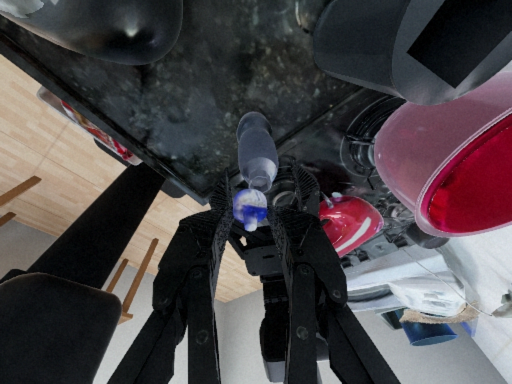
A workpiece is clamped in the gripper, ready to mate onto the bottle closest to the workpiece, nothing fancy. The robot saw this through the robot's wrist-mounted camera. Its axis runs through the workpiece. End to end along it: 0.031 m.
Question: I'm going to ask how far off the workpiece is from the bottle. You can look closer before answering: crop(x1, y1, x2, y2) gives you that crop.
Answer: crop(190, 160, 290, 260)
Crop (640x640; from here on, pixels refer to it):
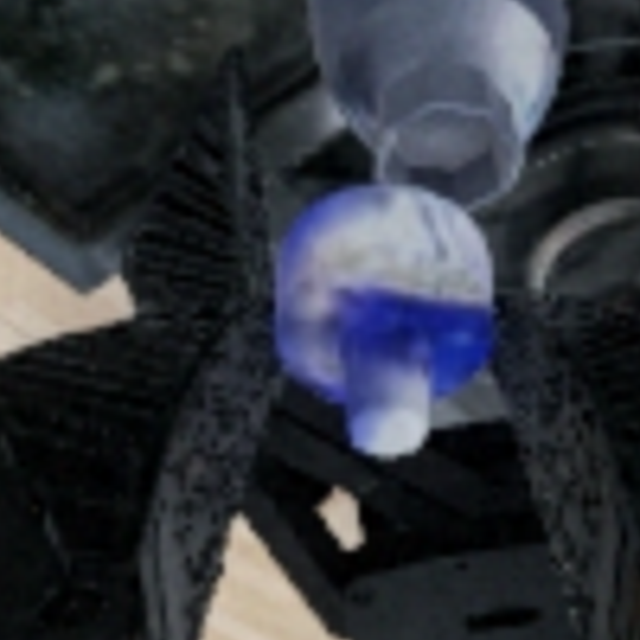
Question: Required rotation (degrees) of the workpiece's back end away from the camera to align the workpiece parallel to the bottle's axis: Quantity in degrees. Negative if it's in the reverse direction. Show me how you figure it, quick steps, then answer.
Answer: Leading end at x=384, y=265
30 mm back along its center line: x=387, y=425
If it were straight, that would be at x=391, y=428
The difference has a component of 2.9 px nearer to the camera
At about 5.38 px/mm, that's 2.9 / 5.38 = 0.5 mm
Its back end leans asin(0.5 / 30) = 1° that way, so its leading end points further from the camera
Answer: +1
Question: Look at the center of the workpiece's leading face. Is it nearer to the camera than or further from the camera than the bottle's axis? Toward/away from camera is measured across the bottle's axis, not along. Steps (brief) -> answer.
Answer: Leading end at x=384, y=265, bottle at x=447, y=162
Gap along the axis ≈ 30.1 mm
Pushed straight on, it lands at x=378, y=142
Its miss has a component of 25.2 px nearer to the camera
Scale that way ≈ 4.89 px/mm
Offset = 25.2 / 4.89 = 5.2 mm
Answer: Nearer
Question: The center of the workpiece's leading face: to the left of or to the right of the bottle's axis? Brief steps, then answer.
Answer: Leading end at x=384, y=265, bottle at x=447, y=162
Gap along the axis ≈ 30.1 mm
Pushed straight on, it lands at x=378, y=142
Its miss has a component of 66.9 px to the left
Scale that way ≈ 6.06 px/mm
Offset = 66.9 / 6.06 = 11.0 mm
Answer: Left
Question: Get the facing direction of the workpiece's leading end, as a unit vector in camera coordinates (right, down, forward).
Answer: [-0.04, -0.61, 0.79]
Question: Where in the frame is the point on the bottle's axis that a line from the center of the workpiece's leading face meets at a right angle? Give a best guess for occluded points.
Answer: x=462, y=285
